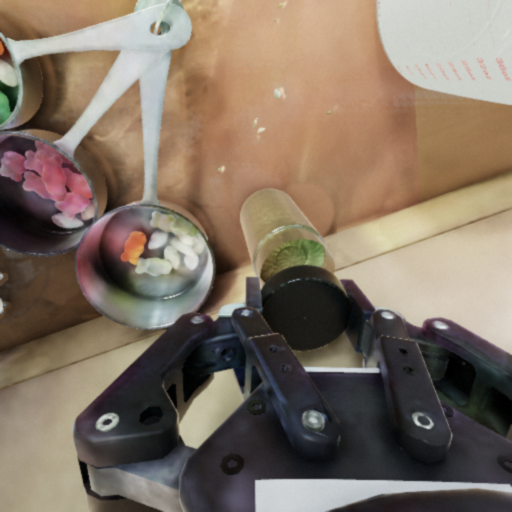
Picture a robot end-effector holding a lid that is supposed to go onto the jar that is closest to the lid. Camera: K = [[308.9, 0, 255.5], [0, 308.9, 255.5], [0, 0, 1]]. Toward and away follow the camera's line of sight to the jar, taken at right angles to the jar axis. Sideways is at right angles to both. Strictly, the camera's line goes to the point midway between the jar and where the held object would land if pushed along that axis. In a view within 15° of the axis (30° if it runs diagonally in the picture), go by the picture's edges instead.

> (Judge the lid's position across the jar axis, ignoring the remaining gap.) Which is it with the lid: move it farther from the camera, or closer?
Move it closer to the camera, 11.0 mm.
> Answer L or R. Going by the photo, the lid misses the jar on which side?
L
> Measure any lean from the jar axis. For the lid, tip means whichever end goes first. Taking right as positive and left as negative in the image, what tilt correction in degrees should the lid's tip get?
-7°
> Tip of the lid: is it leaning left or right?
Right.
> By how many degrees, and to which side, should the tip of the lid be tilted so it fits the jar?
7° to the left
